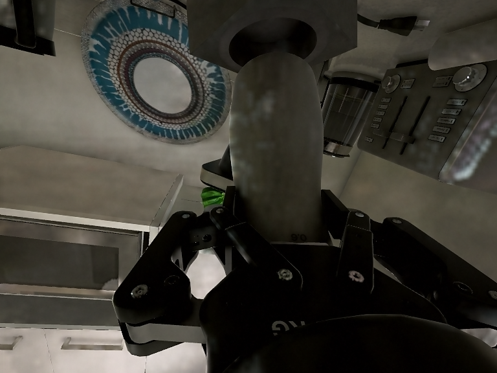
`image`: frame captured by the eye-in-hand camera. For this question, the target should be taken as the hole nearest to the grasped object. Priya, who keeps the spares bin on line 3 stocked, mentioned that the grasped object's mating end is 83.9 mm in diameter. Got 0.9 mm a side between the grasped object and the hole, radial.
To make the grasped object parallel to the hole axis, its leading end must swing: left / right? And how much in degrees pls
0°
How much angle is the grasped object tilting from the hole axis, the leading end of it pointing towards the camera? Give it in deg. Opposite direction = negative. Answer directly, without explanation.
-24
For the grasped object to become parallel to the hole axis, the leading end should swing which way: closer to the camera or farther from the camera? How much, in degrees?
closer, 24°
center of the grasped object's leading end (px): [273, 87]
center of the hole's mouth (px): [271, 49]
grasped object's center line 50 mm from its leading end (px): [274, 129]
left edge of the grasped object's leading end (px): [235, 91]
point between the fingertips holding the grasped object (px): [275, 194]
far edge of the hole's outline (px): [272, 70]
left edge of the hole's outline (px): [229, 55]
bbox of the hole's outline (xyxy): [229, 17, 317, 70]
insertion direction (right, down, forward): [-0.04, -1.00, -0.08]
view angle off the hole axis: 61°
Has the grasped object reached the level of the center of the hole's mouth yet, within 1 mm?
no
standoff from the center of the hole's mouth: 36 mm
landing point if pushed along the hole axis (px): [272, 50]
